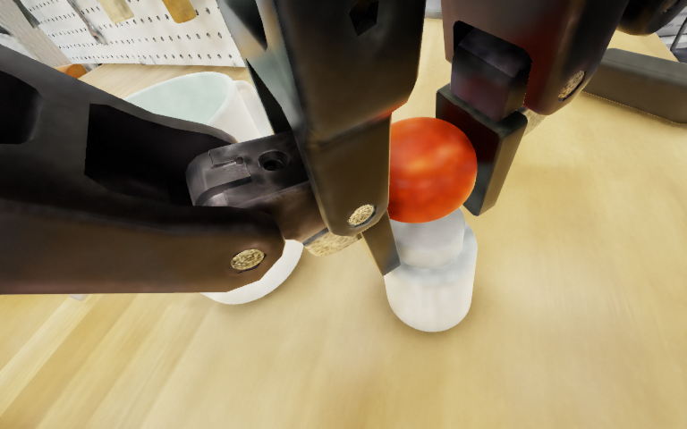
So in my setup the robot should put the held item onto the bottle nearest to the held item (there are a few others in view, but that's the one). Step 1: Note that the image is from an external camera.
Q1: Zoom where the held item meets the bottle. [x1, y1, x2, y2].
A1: [320, 80, 520, 280]
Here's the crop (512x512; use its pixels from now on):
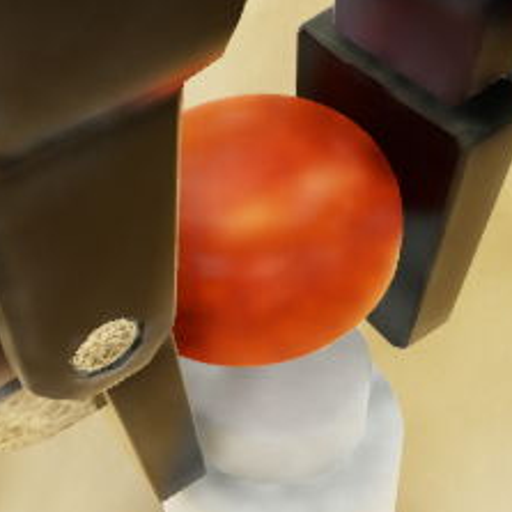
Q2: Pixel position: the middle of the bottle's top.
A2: (269, 357)
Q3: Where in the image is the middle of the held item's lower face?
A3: (243, 245)
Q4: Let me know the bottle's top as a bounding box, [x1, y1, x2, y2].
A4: [172, 287, 372, 440]
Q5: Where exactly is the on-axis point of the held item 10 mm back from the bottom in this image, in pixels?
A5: (239, 180)
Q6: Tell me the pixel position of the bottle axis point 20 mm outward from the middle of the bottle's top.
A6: (264, 227)
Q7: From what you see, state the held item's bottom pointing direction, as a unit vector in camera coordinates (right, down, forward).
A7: [0.26, 0.49, 0.83]
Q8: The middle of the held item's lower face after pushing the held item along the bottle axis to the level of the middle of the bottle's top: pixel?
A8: (248, 327)
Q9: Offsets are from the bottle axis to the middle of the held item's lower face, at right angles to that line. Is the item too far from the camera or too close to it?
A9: Too far from the camera, by 4.7 mm.
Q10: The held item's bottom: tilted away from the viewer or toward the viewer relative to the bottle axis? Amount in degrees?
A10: Away, 10°
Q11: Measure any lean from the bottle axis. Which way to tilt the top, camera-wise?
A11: Away from the camera.
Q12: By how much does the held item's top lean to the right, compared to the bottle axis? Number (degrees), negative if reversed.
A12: 0
